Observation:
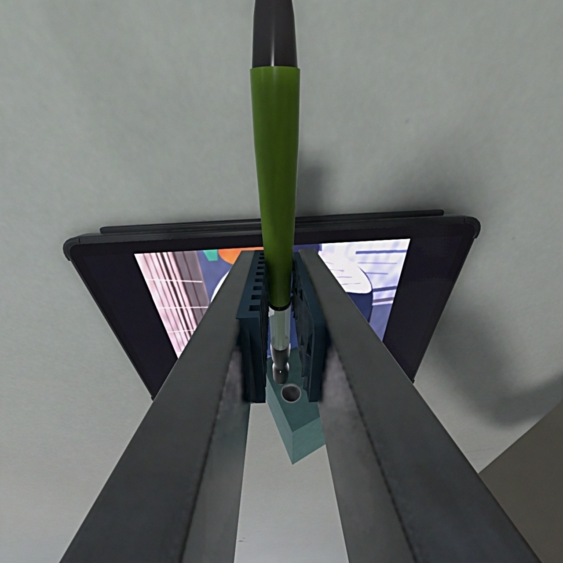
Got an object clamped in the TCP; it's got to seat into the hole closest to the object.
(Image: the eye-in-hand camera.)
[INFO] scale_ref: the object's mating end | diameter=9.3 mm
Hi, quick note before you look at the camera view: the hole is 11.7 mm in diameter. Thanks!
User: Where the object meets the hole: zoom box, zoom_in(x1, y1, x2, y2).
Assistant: zoom_in(230, 330, 330, 430)
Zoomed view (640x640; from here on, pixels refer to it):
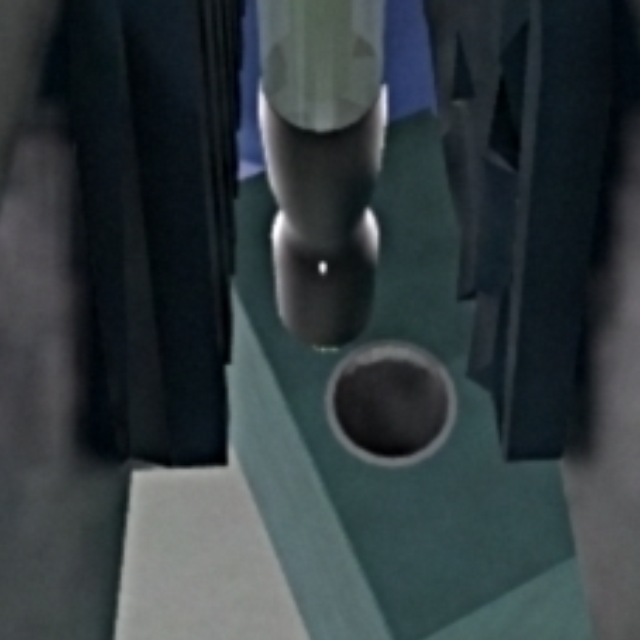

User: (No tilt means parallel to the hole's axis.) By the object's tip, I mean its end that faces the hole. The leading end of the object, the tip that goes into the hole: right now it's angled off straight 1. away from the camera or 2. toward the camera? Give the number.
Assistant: 1

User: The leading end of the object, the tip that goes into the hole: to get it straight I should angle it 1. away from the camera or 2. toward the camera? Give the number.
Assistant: 2

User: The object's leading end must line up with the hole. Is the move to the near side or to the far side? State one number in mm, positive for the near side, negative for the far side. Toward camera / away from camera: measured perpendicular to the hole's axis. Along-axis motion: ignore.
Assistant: 0

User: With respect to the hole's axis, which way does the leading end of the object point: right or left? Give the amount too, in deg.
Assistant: 1° left
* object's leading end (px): (326, 304)
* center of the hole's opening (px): (390, 400)
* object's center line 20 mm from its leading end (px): (324, 205)
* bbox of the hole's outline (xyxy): [333, 346, 448, 458]
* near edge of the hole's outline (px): (393, 458)
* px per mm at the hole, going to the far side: 9.5
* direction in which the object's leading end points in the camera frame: [0.01, 0.75, 0.66]
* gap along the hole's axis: 15 mm
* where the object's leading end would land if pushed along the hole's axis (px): (330, 396)
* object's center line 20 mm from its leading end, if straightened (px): (321, 160)
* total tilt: 13°
